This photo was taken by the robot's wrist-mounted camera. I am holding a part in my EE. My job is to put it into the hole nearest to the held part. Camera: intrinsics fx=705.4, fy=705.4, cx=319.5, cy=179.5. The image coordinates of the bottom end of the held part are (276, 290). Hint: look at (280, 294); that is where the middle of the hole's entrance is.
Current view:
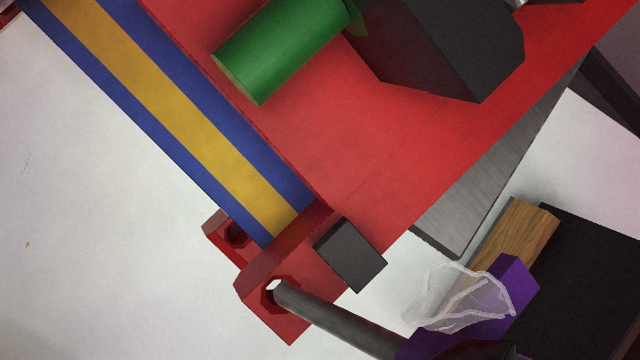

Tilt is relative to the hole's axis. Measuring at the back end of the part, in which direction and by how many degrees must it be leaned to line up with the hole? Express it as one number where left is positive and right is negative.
+10°
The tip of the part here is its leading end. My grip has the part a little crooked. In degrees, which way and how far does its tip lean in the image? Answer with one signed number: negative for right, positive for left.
10°
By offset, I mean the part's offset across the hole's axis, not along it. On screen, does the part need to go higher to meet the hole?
No
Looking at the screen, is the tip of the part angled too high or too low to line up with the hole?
Too low
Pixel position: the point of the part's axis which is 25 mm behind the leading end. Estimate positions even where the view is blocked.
(319, 312)
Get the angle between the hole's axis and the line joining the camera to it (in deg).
26
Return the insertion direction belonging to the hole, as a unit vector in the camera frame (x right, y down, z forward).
[-0.30, -0.21, 0.93]
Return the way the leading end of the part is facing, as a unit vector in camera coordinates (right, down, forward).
[-0.46, -0.07, 0.88]
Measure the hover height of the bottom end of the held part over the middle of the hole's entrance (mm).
1.8
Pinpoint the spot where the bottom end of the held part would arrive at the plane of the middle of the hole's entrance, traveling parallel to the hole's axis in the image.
(275, 288)
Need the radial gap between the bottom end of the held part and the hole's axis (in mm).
2.6
